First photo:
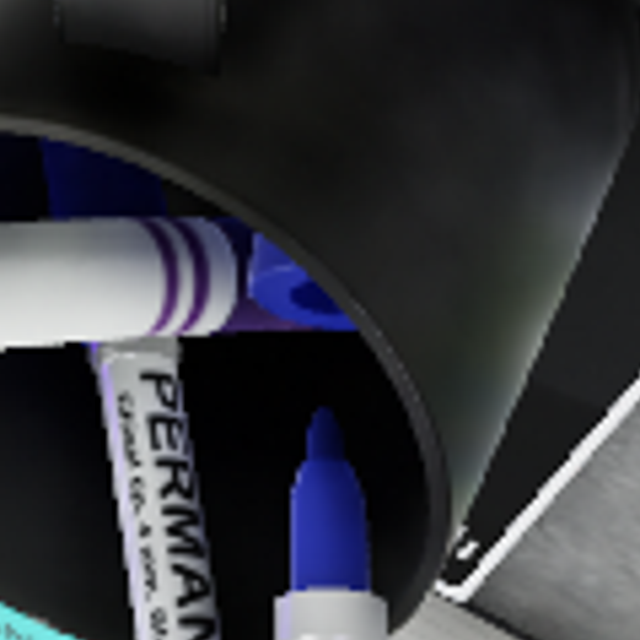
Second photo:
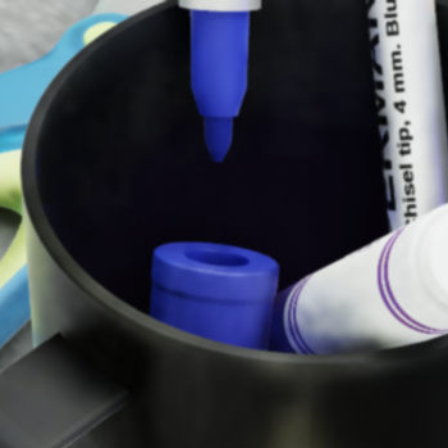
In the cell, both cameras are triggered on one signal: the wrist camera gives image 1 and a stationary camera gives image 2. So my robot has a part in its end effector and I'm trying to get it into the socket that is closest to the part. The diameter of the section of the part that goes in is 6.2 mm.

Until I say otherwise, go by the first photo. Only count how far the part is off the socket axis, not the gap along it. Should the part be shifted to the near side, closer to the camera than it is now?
No

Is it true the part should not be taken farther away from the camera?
No

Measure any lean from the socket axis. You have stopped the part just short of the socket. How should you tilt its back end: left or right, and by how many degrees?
Left, 6°

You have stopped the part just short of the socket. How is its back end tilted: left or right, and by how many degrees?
Right, 6°

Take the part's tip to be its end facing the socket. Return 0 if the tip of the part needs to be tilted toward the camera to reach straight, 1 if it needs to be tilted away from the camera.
0

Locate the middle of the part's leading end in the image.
(323, 409)

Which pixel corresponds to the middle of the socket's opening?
(332, 299)

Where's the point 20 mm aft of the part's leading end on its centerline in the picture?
(329, 577)

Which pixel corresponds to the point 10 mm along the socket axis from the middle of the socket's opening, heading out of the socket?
(328, 376)

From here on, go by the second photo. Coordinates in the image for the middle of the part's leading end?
(217, 161)

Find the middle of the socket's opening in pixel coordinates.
(216, 257)

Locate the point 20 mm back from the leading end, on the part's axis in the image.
(220, 27)

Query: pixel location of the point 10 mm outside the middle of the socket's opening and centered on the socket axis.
(224, 193)

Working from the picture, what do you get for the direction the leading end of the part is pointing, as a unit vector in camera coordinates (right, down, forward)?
[-0.02, 0.98, 0.19]

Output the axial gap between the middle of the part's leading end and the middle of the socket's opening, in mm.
15.1 mm

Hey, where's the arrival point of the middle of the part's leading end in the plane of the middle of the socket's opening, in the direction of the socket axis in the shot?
(206, 259)

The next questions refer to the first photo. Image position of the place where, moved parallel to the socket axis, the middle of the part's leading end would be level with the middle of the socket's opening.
(330, 290)
